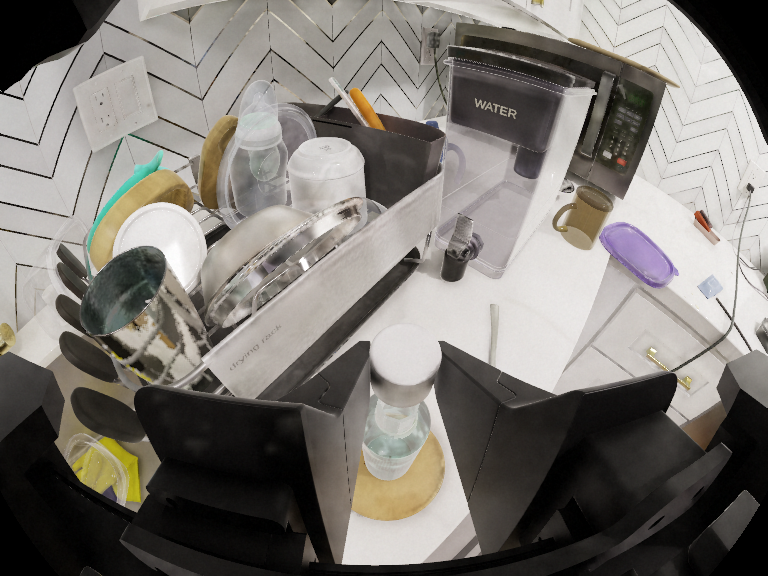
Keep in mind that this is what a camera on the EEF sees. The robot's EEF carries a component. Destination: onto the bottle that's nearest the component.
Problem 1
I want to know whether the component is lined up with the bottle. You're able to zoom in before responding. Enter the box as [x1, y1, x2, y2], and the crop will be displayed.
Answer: [310, 320, 440, 450]
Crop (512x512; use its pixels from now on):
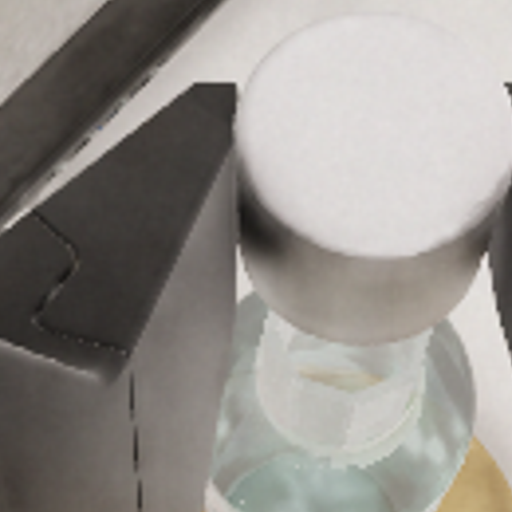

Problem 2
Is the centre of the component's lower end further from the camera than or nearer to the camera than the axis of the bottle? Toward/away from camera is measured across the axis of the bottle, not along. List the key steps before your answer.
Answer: Bottom at (361, 231), bottle at (349, 325)
Gap along the axis ≈ 17.1 mm
Pushed straight on, it lands at (349, 299)
Its miss has a component of 26.5 px further from the camera
Scale that way ≈ 8.71 px/mm
Offset = 26.5 / 8.71 = 3.0 mm
Answer: further

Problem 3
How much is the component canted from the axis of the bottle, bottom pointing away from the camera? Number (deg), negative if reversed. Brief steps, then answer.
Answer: Bottom at (361, 231)
20 mm back along its center line: (377, 129)
If it were straight, that would be at (379, 124)
The difference has a component of 5.2 px nearer to the camera
At about 10.9 px/mm, that's 5.2 / 10.9 = 0.5 mm
Its back end leans asin(0.5 / 20) = 1° that way, so its bottom points further from the camera
Answer: 1

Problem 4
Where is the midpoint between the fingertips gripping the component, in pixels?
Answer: (339, 137)

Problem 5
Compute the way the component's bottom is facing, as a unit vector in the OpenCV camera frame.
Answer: [-0.01, 0.66, 0.75]

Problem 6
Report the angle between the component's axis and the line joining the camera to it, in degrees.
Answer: 24

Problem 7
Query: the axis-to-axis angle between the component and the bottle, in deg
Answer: 1
